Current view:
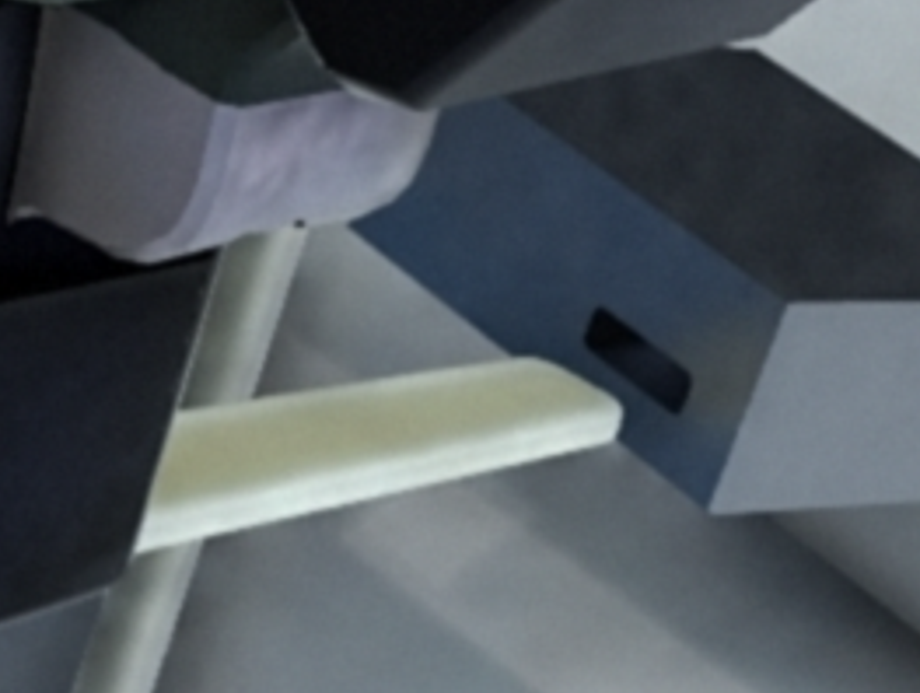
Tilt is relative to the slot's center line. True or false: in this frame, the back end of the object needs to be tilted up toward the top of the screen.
True
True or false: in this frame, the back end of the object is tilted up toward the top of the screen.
False
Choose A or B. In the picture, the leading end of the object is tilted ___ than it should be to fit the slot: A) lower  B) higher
B
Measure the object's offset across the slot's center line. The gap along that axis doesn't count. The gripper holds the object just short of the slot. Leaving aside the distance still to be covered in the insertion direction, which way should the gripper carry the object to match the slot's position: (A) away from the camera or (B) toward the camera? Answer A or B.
B
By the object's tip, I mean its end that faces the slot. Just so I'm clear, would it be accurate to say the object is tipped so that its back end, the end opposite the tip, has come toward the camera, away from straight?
Yes
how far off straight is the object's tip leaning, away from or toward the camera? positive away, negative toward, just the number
+11°
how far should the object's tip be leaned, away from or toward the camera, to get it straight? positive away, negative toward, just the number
-11°
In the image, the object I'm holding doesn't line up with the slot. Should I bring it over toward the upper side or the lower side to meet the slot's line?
upper
